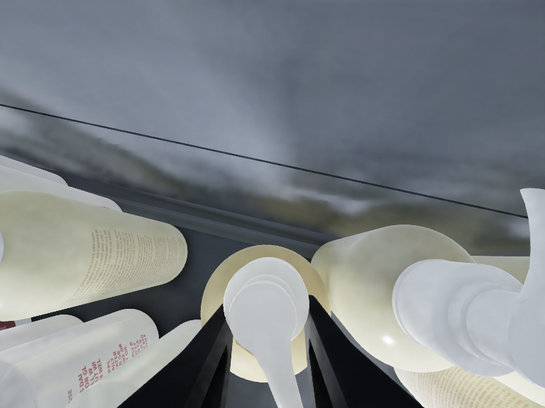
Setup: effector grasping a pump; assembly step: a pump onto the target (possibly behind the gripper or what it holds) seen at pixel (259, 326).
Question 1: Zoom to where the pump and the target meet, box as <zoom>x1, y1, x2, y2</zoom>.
<zoom>150, 188, 370, 408</zoom>
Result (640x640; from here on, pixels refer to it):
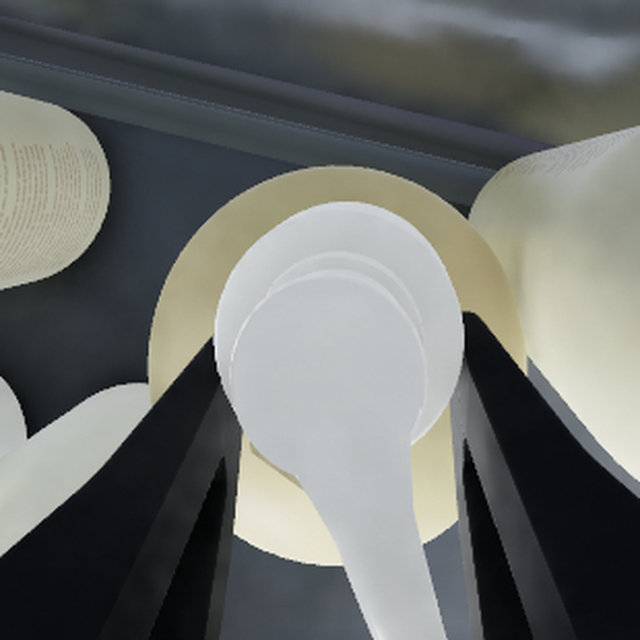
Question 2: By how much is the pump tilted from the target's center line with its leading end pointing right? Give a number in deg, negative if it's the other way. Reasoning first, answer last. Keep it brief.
Leading end at [345, 309]
30 mm back along its center line: [333, 355]
If it were straight, that would be at [328, 351]
The difference has a component of 4.7 px right
At about 9.77 px/mm, that's 4.7 / 9.77 = 0.5 mm
Its back end leans asin(0.5 / 30) = 1° that way, so its leading end points left
Final answer: -1
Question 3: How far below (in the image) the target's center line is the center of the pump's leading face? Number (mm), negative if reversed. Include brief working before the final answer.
Leading end at [345, 309], target at [319, 404]
Gap along the axis ≈ 10.4 mm
Pushed straight on, it lands at [350, 300]
Its miss has a component of 104.1 px up in the image
Scale that way ≈ 7.04 px/mm
Offset = 104.1 / 7.04 = 14.8 mm
Final answer: -14.8
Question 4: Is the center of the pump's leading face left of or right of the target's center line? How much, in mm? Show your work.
Leading end at [345, 309], target at [319, 404]
Gap along the axis ≈ 10.4 mm
Pushed straight on, it lands at [350, 300]
Its miss has a component of 30.1 px right
Scale that way ≈ 6.72 px/mm
Offset = 30.1 / 6.72 = 4.5 mm
Final answer: 4.5 mm right
